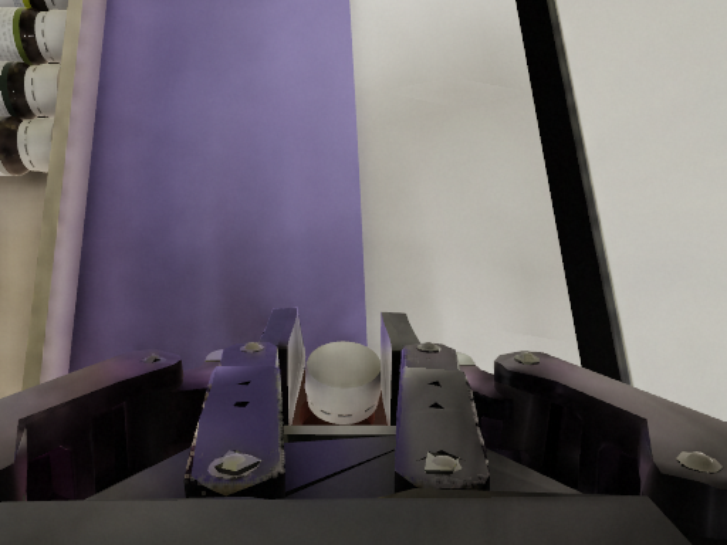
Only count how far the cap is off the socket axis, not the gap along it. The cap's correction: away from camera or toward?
Away from the camera.
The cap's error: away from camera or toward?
Toward the camera.
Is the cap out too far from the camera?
No
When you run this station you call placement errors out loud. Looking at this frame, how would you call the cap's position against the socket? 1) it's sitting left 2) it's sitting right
2
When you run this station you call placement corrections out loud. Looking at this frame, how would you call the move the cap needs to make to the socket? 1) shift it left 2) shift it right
1
